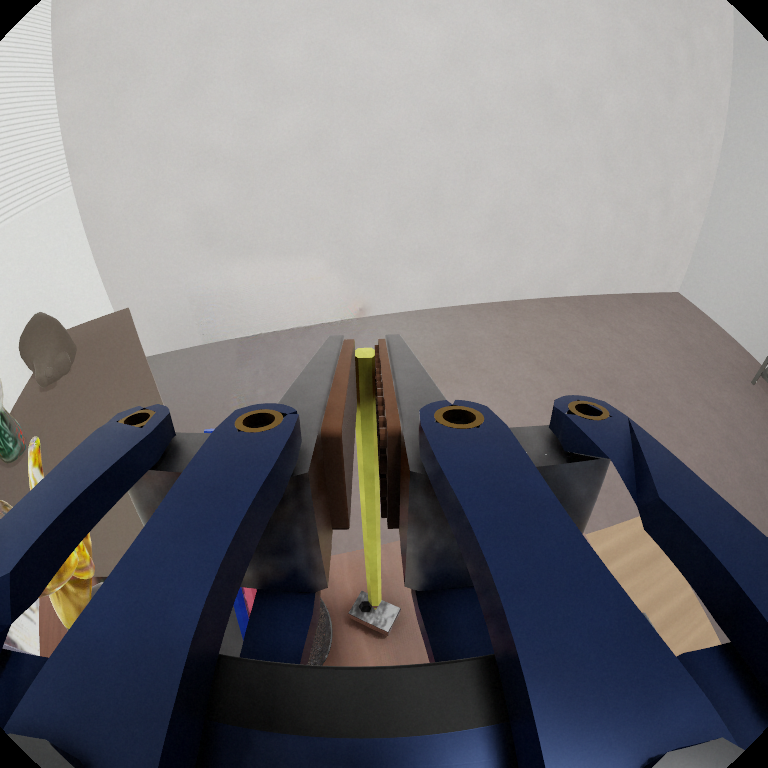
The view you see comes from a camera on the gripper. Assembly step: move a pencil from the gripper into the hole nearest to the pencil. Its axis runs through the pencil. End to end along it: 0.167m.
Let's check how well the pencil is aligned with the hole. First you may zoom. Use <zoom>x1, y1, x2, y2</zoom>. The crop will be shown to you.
<zoom>340, 560, 440, 660</zoom>
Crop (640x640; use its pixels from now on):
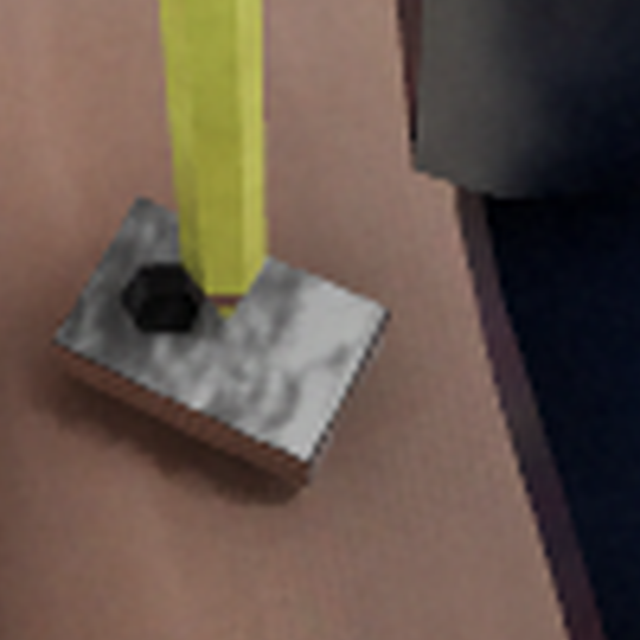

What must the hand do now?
Swing the pencil's back end 12° toward the bottom of the picture, pivoting on its bottom. Move the pencil 6.2 mm to the left and 2.1 mm toward the top of the picture. Then push it straight in.
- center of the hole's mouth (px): (162, 299)
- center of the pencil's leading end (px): (226, 311)
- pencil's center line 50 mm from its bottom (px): (213, 67)
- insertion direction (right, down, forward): [0.00, 0.74, 0.68]
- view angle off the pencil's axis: 23°

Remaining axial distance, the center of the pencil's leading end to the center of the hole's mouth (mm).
Hard to tell when looking along the axis: about 0 to 21 mm. A look from the side would settle it.
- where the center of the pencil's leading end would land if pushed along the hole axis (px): (227, 320)
